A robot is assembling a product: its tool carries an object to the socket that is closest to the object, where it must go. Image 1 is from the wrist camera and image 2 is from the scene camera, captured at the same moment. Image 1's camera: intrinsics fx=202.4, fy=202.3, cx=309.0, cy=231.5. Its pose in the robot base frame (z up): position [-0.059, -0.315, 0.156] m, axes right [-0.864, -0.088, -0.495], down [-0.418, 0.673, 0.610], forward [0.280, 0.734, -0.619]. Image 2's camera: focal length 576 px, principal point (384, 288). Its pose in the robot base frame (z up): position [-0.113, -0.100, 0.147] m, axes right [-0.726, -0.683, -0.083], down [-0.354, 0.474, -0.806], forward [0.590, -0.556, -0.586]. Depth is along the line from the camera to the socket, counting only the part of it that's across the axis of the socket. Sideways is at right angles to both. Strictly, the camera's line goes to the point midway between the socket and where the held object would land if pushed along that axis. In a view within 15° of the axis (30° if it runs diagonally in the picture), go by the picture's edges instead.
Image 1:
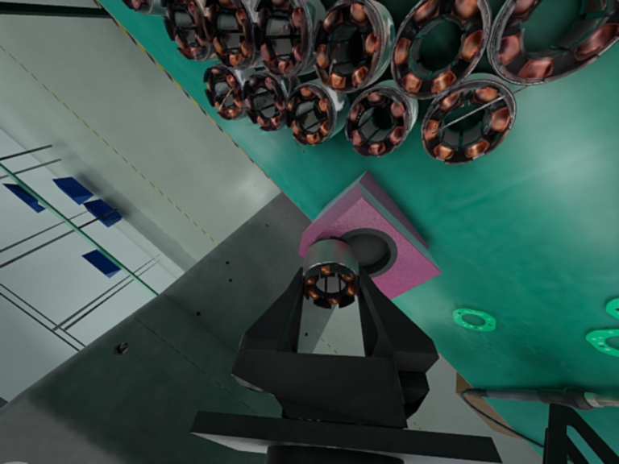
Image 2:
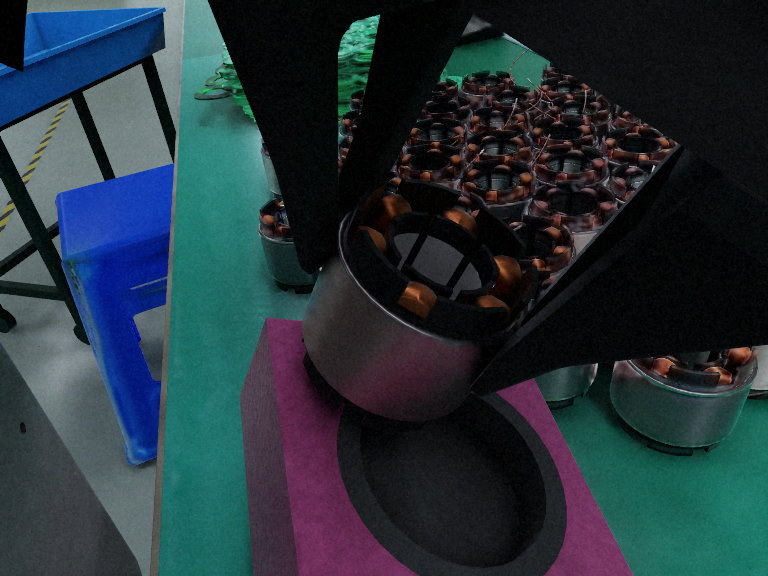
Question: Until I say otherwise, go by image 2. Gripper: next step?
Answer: Move the object 29.0 mm to the right and 6.8 mm nearer to the camera. Then guide it straight in.
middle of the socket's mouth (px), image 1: (363, 255)
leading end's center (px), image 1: (330, 254)
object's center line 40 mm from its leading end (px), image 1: (330, 290)
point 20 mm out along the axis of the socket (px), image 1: (365, 271)
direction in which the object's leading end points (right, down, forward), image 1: [0.09, -0.56, 0.83]
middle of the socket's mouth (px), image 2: (455, 463)
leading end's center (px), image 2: (380, 360)
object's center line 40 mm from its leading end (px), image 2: (448, 242)
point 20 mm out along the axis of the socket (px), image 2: (495, 415)
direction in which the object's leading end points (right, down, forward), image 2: [-0.36, 0.69, 0.63]
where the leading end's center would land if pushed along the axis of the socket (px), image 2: (371, 377)
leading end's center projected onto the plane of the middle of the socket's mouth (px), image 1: (330, 250)
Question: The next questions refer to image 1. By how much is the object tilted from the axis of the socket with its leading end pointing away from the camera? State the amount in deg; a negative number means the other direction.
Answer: -1
